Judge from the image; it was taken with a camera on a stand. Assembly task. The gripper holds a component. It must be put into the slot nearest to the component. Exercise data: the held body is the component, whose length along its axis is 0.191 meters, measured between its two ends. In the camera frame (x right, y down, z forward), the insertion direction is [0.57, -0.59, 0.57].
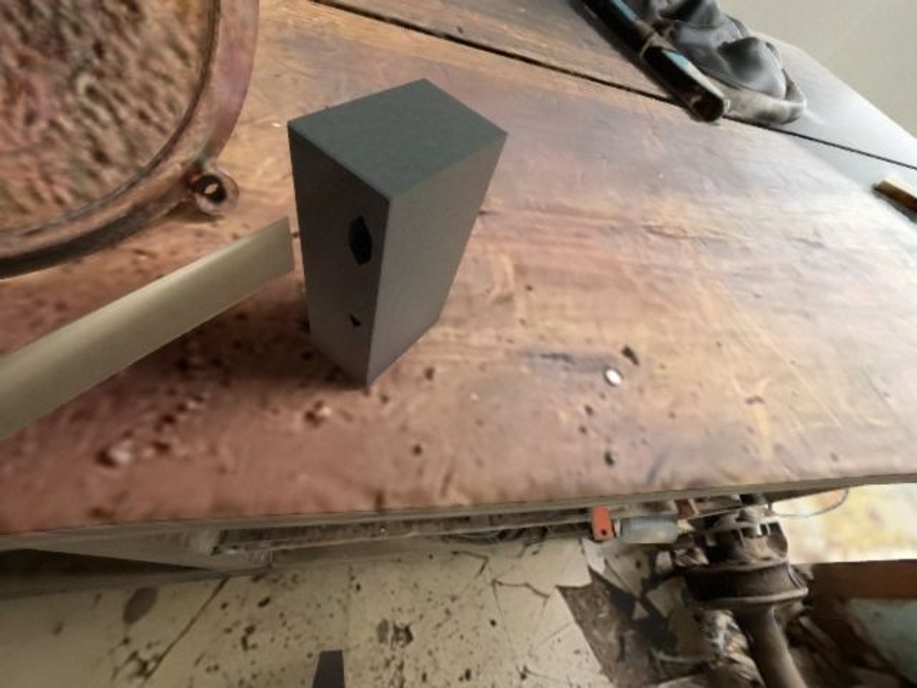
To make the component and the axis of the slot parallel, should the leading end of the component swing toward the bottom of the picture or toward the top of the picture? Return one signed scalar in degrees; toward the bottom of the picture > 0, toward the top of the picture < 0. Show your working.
Leading end at (291, 244)
30 mm back along its center line: (108, 341)
If it were straight, that would be at (110, 343)
The difference has a component of 2.5 px toward the top of the picture
At about 8.41 px/mm, that's 2.5 / 8.41 = 0.3 mm
Its rear end leans asin(0.3 / 30) = 1° that way, so its leading end points toward the bottom of the picture
=> -1
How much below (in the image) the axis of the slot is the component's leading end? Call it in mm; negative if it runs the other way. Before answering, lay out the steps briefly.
Leading end at (291, 244), slot at (360, 242)
Gap along the axis ≈ 12.7 mm
Pushed straight in, it lands at (343, 216)
Its miss has a component of 30.3 px toward the top of the picture
Scale that way ≈ 5.32 px/mm
Offset = 30.3 / 5.32 = 5.7 mm
=> -5.7
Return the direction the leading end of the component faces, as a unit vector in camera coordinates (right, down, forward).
[0.58, -0.59, 0.57]
